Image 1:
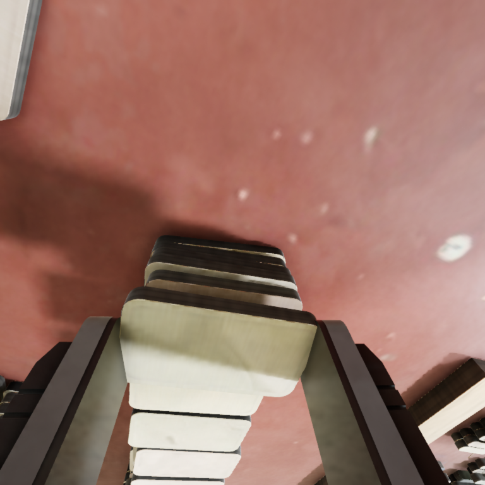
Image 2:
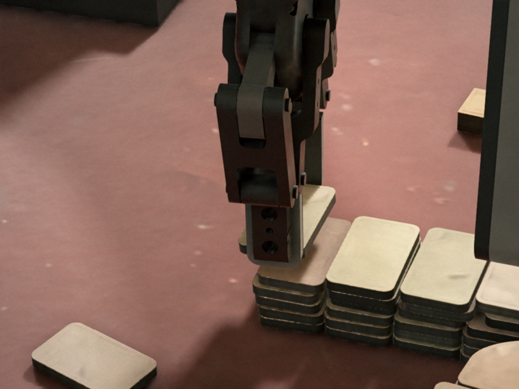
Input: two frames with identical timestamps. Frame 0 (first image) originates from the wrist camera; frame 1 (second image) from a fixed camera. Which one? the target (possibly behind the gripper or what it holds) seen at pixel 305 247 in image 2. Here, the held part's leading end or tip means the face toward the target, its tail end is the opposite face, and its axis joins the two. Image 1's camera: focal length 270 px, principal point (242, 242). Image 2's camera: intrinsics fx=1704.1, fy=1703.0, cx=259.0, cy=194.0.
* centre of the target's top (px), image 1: (220, 323)
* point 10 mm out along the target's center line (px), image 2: (304, 228)
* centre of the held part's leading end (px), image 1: (218, 340)
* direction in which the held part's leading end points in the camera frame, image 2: [0.10, 0.82, 0.56]
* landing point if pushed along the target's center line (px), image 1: (219, 308)
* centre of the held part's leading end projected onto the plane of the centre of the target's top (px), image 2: (289, 247)
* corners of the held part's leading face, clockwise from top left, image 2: (275, 189), (338, 197), (302, 262), (236, 253)
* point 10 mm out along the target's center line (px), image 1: (220, 350)
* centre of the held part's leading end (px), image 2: (288, 224)
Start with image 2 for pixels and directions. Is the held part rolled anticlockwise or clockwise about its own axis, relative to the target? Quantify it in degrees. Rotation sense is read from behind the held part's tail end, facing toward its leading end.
clockwise, 1°
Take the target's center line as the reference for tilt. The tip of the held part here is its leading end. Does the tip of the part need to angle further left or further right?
Further left
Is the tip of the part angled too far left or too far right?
Too far right
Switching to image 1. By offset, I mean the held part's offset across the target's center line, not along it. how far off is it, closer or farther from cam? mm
closer, 7 mm
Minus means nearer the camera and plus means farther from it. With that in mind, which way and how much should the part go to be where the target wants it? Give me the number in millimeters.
+7 mm
